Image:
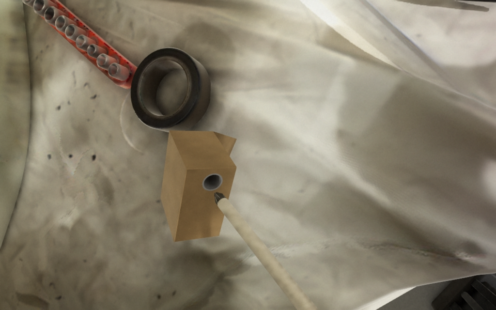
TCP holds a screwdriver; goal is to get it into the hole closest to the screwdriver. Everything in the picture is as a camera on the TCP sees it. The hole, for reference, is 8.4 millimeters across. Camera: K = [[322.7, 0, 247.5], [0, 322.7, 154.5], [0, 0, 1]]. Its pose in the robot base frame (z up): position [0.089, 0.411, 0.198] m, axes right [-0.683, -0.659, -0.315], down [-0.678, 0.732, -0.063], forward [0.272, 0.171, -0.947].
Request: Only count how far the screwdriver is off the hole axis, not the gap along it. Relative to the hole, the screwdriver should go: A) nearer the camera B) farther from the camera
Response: B
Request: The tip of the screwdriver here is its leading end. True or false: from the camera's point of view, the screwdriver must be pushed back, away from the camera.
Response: True
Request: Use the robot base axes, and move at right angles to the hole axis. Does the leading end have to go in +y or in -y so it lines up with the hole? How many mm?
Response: +y, 1.4 mm
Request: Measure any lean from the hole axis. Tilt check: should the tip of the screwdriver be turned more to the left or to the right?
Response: right
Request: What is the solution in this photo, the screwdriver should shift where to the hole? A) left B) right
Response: B
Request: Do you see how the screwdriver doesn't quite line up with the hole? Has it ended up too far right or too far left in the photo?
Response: It's ended up too far left.
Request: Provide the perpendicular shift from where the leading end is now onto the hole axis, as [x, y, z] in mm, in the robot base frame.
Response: [-3.0, 1.4, -4.5]
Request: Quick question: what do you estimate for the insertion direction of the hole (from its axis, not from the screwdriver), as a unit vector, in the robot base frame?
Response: [0.83, 0.00, -0.56]
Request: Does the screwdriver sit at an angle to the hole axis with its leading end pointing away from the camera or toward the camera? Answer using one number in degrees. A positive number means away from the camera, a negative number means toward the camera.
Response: 0
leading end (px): (215, 193)
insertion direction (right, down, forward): [-0.39, -0.53, 0.75]
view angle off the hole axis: 42 deg
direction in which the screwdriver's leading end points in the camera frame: [-0.51, -0.46, 0.73]
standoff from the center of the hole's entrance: 13.2 mm
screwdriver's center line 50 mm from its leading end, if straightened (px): (267, 295)
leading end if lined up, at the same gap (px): (222, 200)
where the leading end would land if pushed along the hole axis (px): (206, 175)
